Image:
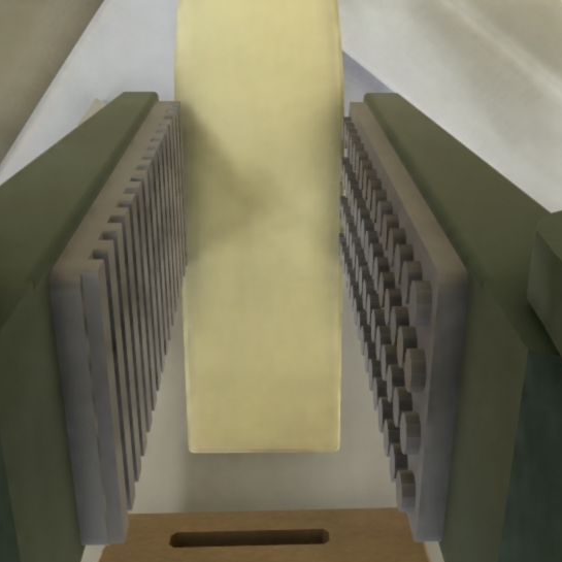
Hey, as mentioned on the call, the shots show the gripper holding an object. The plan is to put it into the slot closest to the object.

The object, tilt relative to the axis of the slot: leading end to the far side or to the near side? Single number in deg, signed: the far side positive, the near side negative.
-3
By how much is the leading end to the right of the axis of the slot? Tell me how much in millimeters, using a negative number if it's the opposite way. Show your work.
Leading end at [264, 451], slot at [249, 538]
Gap along the axis ≈ 13.0 mm
Pushed straight in, it lands at [266, 529]
Its miss has a component of 17.3 px right
Scale that way ≈ 6.55 px/mm
Offset = 17.3 / 6.55 = 2.6 mm
Final answer: 2.6
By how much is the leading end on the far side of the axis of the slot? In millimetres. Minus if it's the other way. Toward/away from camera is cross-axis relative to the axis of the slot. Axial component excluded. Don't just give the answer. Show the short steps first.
Leading end at [264, 451], slot at [249, 538]
Gap along the axis ≈ 13.0 mm
Pushed straight in, it lands at [266, 529]
Its miss has a component of 7.9 px to the far side
Scale that way ≈ 2.96 px/mm
Offset = 7.9 / 2.96 = 2.7 mm
Final answer: 2.7
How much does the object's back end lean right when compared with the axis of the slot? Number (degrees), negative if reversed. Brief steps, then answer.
Leading end at [264, 451]
50 mm back along its center line: [260, 100]
If it were straight, that would be at [253, 99]
The difference has a component of 7.3 px right
At about 7.45 px/mm, that's 7.3 / 7.45 = 1.0 mm
Its back end leans asin(1.0 / 50) = 1° that way, so its leading end points left
Final answer: 1
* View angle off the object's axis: 72 degrees
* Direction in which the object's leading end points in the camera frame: [0.00, 0.97, 0.25]
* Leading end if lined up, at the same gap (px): [246, 458]
